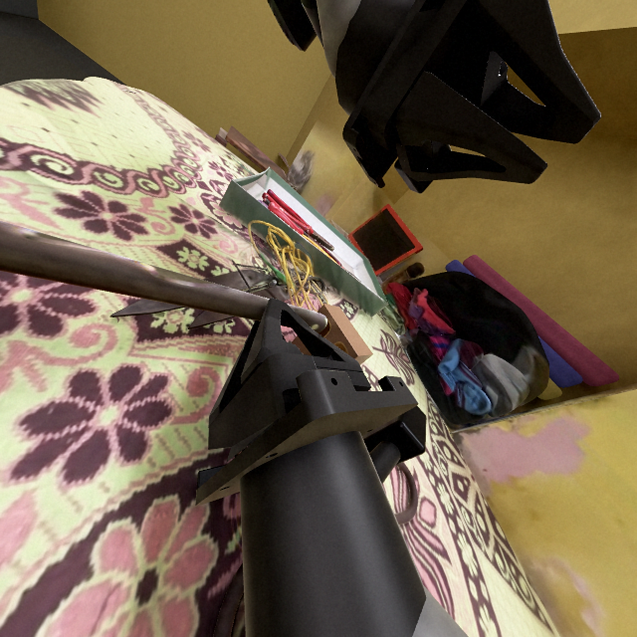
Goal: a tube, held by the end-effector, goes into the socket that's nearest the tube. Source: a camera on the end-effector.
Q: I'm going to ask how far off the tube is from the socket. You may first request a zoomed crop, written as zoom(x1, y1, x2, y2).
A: zoom(270, 270, 370, 370)
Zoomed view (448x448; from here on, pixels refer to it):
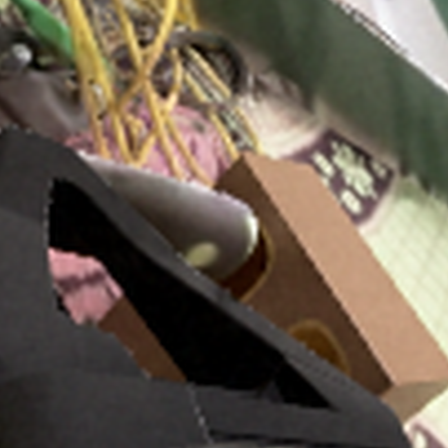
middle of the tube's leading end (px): x=230, y=241
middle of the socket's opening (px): x=232, y=259
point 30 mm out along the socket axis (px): x=134, y=251
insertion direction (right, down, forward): [0.68, 0.09, 0.73]
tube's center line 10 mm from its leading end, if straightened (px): x=199, y=238
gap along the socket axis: 2.1 mm
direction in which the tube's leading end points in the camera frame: [0.71, 0.19, 0.68]
